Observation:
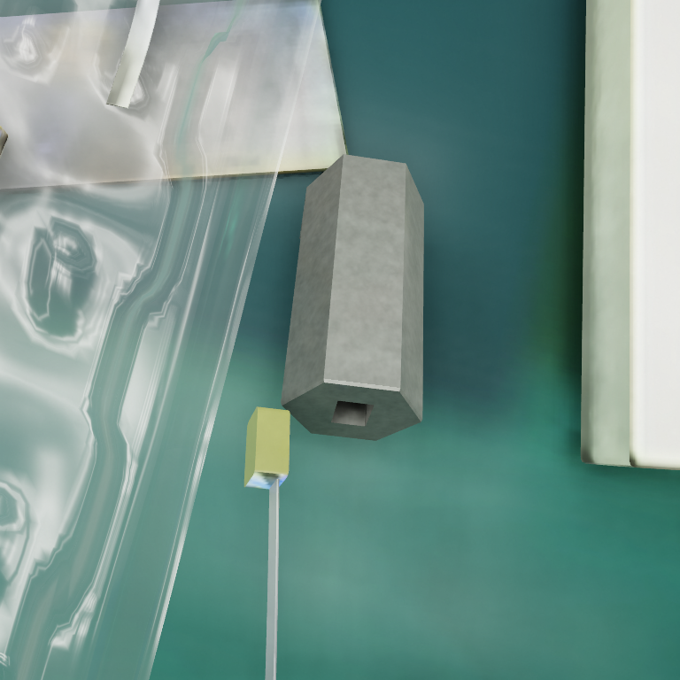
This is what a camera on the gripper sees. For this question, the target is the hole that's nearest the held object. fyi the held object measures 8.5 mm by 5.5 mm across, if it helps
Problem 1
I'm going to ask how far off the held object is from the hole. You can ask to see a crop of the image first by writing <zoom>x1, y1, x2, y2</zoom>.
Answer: <zoom>120, 270, 500, 650</zoom>
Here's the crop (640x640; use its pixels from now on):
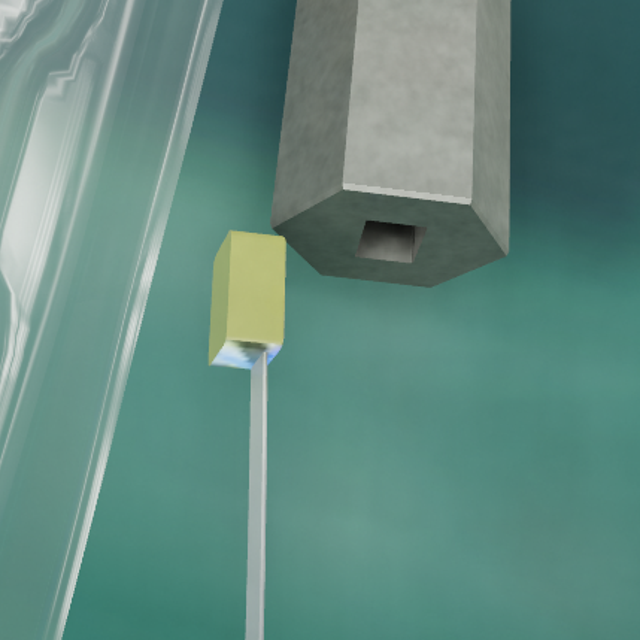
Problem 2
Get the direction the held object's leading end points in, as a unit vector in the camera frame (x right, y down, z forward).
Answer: [-0.01, -0.87, 0.49]
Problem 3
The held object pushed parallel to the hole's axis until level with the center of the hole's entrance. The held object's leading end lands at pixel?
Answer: (253, 216)
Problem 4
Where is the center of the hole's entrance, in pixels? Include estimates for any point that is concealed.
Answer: (390, 242)
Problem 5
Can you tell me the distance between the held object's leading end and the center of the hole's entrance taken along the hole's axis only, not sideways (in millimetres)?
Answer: 3.3 mm
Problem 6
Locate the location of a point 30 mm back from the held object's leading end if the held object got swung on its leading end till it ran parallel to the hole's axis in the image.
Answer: (208, 560)
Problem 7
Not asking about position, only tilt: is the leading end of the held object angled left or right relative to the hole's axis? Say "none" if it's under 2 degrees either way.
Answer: Left
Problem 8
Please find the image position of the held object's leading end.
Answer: (249, 246)
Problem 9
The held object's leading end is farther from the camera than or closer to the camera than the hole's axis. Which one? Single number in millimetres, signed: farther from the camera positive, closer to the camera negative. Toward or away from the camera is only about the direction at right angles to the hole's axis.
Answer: -3.2
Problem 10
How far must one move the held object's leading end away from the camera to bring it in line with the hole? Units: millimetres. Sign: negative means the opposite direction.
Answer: 3.2
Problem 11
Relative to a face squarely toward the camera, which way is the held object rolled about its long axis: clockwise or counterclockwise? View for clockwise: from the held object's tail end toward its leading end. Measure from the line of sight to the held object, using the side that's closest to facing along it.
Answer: Clockwise
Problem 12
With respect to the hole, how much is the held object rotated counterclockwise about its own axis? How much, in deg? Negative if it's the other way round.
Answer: -10.6
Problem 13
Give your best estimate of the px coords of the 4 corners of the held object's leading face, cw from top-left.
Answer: (231, 226), (286, 232), (265, 264), (213, 259)
